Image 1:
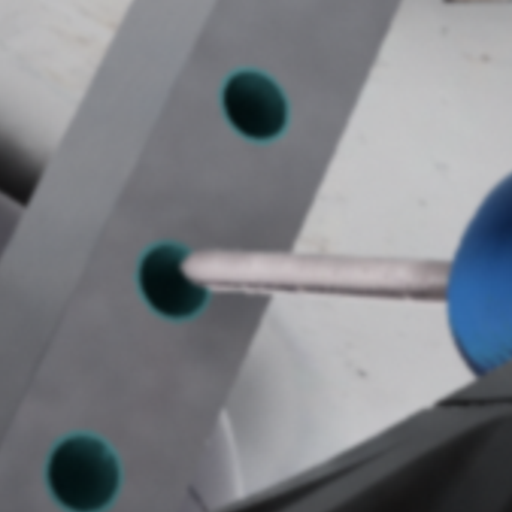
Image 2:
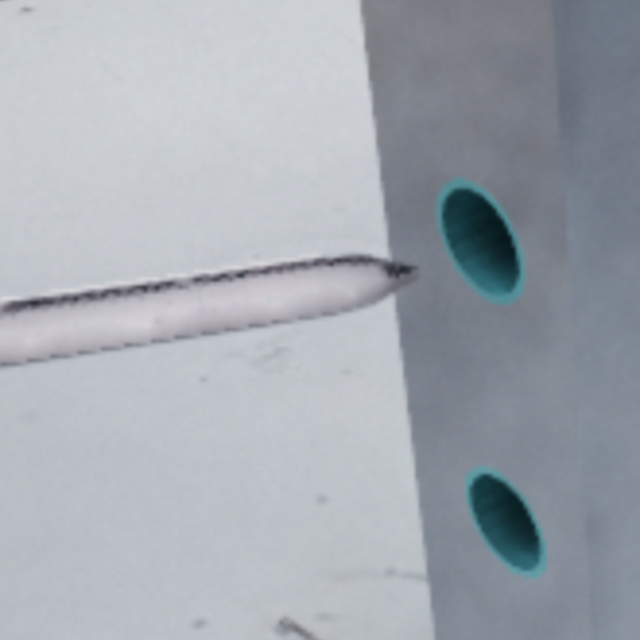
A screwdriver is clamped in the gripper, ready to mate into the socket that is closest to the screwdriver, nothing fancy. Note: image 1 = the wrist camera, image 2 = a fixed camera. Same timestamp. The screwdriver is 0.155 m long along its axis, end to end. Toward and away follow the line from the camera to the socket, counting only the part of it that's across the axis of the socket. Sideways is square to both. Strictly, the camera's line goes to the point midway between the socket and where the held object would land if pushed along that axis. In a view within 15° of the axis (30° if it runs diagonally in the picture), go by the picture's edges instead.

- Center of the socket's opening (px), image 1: (173, 280)
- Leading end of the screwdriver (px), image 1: (182, 267)
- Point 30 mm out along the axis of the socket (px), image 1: (300, 220)
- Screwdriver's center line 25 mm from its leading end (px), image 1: (292, 276)
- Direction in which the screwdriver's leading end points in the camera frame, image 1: [-0.50, 0.02, 0.86]
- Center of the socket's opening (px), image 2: (480, 242)
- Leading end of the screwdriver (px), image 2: (416, 273)
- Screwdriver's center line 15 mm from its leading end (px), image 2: (213, 300)
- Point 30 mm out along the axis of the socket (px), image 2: (108, 407)
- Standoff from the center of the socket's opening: 7.1 mm
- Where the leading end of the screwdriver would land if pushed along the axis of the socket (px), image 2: (496, 237)
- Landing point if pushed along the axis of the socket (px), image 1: (155, 280)
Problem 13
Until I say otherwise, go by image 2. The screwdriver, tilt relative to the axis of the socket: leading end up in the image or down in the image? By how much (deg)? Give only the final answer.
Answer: 14° down
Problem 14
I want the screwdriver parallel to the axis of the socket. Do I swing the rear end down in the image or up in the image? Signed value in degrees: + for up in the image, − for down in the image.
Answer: -14
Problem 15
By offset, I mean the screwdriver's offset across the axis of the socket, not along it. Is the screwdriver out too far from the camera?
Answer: No
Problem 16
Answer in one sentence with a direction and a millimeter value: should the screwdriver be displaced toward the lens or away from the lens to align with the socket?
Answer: It should be displaced 2.3 mm away from the lens.
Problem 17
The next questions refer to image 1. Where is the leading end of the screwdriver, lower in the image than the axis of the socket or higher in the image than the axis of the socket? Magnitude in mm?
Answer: 0.9 mm higher
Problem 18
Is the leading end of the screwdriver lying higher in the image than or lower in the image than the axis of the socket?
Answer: Higher
